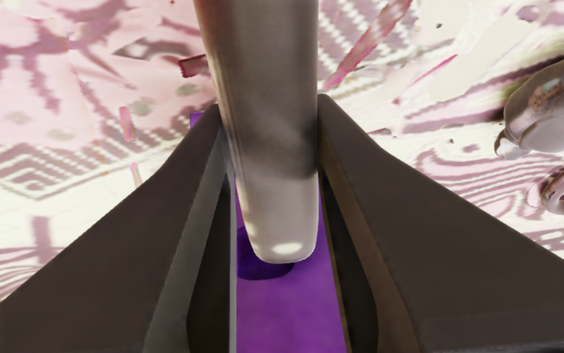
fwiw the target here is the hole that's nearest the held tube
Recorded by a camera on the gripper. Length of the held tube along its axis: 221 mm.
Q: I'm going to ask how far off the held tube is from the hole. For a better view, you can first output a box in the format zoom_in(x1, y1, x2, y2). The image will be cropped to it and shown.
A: zoom_in(180, 140, 380, 340)
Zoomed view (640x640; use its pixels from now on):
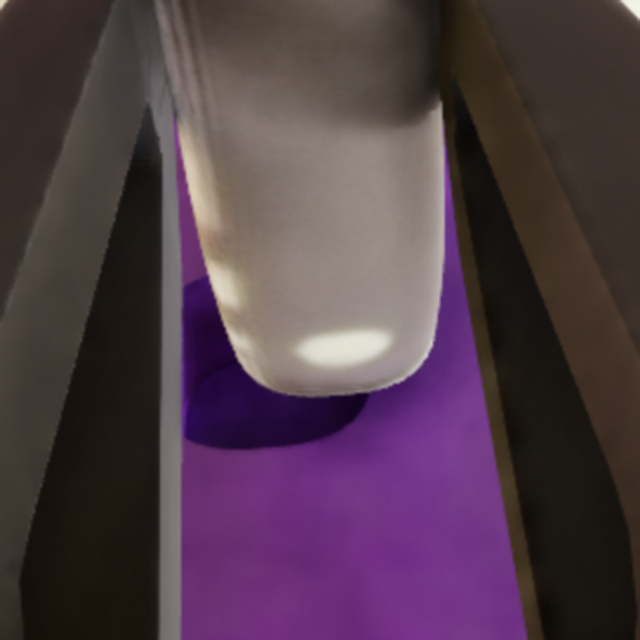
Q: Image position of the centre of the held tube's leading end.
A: (333, 318)
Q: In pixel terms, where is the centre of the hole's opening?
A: (262, 355)
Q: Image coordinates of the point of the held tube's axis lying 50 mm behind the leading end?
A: (302, 54)
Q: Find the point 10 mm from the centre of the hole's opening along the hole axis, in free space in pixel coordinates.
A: (253, 318)
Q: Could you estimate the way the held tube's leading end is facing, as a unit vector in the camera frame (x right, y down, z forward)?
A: [0.04, 0.45, 0.89]
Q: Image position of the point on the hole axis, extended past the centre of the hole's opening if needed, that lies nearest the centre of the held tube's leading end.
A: (259, 344)
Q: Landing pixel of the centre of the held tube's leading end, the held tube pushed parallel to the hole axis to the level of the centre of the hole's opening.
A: (334, 330)
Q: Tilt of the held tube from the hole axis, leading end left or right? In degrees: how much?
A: 0°
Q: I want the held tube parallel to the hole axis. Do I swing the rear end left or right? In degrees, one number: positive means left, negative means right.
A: 0
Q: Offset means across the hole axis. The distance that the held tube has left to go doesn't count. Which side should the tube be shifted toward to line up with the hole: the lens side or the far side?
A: the lens side
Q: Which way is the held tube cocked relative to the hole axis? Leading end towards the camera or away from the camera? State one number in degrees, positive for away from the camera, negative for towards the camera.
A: -1
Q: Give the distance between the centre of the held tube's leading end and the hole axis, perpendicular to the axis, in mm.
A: 7.1 mm
